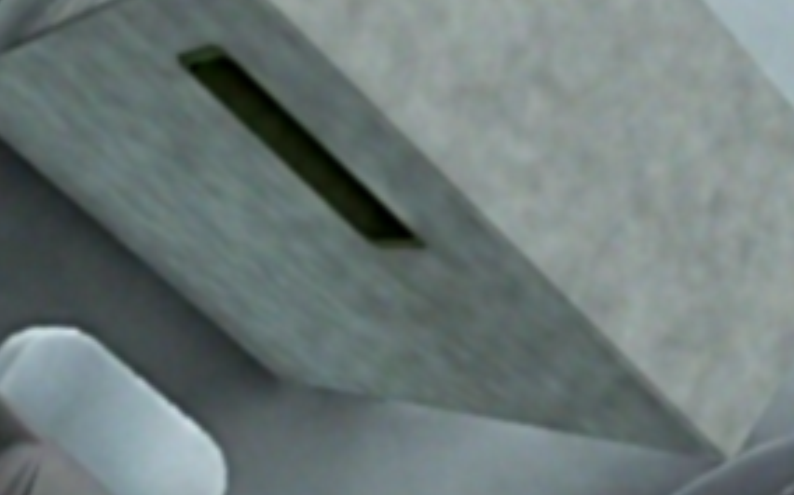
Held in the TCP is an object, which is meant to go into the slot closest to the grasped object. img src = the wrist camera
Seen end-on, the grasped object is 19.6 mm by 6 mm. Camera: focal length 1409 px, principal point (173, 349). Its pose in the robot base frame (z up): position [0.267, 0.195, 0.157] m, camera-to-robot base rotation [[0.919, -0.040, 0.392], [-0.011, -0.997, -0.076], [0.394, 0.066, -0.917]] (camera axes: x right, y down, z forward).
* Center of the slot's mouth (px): (301, 153)
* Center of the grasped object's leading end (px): (138, 386)
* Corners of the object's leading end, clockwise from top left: (34, 314), (66, 312), (241, 458), (202, 452)
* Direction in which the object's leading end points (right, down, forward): [0.54, -0.80, 0.28]
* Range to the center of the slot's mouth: 11.0 cm
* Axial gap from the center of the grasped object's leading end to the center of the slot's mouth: 22.3 mm
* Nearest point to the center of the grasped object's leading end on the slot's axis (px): (133, 384)
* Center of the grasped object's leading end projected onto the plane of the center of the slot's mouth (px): (306, 154)
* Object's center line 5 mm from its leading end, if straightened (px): (98, 441)
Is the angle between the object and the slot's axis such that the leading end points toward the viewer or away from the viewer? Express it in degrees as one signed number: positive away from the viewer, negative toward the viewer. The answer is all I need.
5
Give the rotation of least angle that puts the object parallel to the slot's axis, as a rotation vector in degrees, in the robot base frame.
[4, -3, 0]
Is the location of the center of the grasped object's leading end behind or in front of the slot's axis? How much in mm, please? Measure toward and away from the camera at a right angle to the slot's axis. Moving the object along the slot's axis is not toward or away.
In front, 0.4 mm
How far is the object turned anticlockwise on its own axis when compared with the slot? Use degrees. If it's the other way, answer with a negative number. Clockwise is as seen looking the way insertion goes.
-1
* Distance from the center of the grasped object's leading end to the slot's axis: 0.5 mm
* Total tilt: 5 degrees
